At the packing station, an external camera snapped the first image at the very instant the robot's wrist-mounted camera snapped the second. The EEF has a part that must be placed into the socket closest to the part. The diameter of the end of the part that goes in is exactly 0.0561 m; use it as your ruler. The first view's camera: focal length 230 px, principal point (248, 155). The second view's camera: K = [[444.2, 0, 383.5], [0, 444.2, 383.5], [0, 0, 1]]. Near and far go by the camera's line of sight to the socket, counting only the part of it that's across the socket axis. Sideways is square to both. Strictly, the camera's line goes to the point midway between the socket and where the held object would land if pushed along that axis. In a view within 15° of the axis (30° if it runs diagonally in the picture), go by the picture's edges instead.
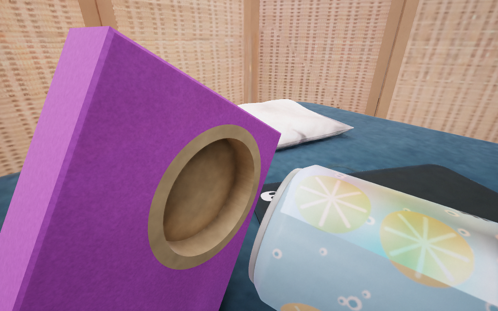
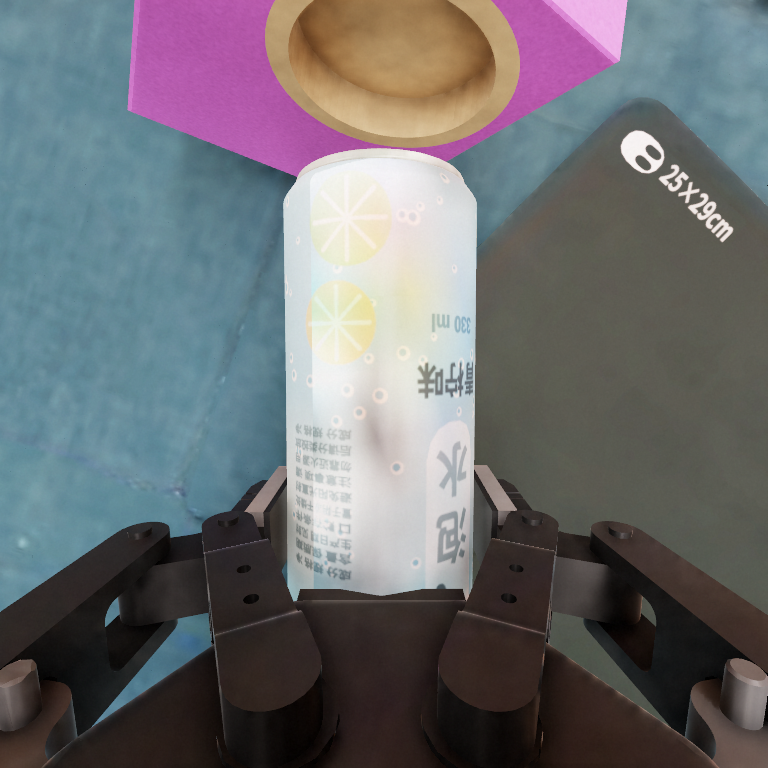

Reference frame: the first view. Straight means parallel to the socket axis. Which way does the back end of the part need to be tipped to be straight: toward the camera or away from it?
The back end needs to be tipped toward the camera.
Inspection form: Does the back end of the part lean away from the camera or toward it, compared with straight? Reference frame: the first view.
The back end leans 8.4° away from the camera.
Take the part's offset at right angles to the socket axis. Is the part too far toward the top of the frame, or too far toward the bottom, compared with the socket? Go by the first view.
Too far toward the top
